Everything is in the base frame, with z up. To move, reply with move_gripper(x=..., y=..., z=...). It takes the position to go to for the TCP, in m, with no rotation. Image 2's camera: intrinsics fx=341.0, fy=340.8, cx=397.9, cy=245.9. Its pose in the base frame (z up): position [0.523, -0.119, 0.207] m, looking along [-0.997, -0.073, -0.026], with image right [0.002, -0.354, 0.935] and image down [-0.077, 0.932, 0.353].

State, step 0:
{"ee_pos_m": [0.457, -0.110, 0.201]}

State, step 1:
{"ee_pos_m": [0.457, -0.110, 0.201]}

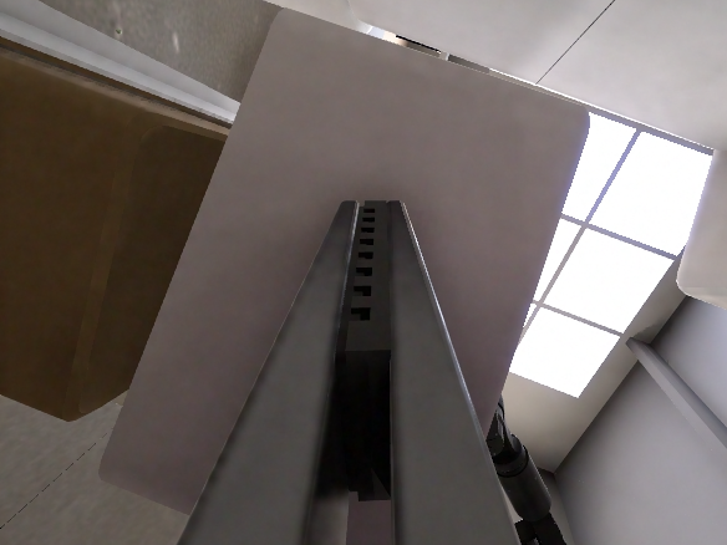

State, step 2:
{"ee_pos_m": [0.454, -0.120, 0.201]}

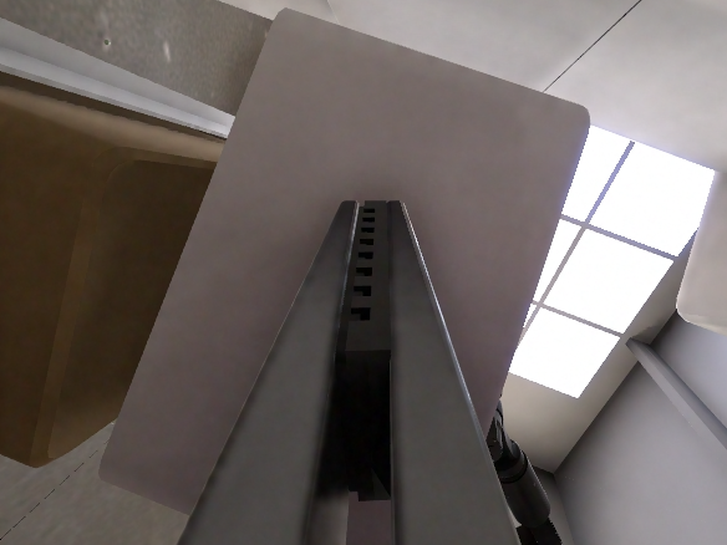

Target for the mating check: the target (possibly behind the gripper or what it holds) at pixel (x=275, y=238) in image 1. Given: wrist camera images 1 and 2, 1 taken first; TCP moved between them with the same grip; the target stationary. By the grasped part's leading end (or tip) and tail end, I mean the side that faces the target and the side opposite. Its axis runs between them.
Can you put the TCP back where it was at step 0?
move_gripper(x=0.457, y=-0.110, z=0.201)
